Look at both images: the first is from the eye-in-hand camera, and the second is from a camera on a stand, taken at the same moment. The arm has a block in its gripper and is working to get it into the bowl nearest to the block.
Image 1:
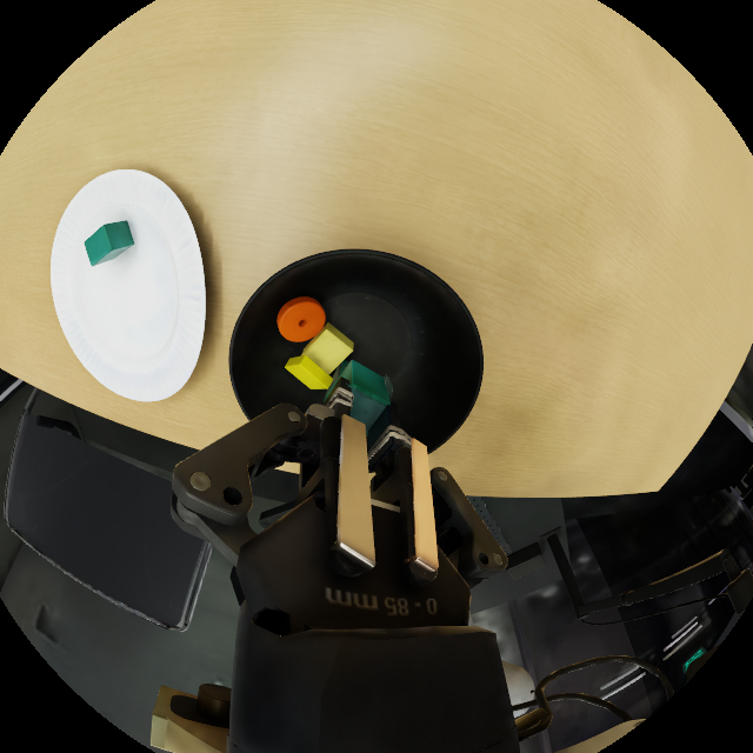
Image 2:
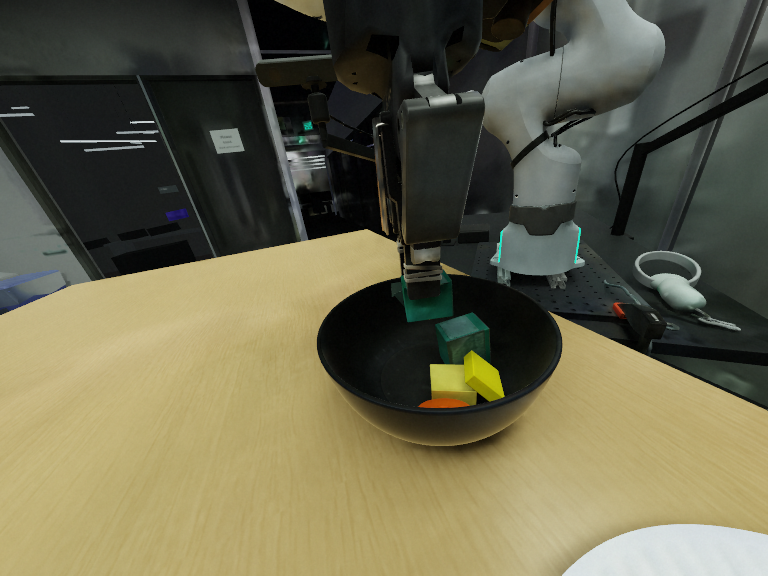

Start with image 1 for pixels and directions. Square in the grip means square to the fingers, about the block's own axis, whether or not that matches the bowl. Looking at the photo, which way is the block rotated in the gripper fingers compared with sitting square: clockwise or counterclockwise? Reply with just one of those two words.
clockwise
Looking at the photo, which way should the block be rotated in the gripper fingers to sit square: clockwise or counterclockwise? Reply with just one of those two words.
counterclockwise
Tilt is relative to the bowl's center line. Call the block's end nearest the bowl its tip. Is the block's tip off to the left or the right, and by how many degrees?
The left, 2°
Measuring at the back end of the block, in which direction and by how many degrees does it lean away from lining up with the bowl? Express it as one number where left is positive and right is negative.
-2°
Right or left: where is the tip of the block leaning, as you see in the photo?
left
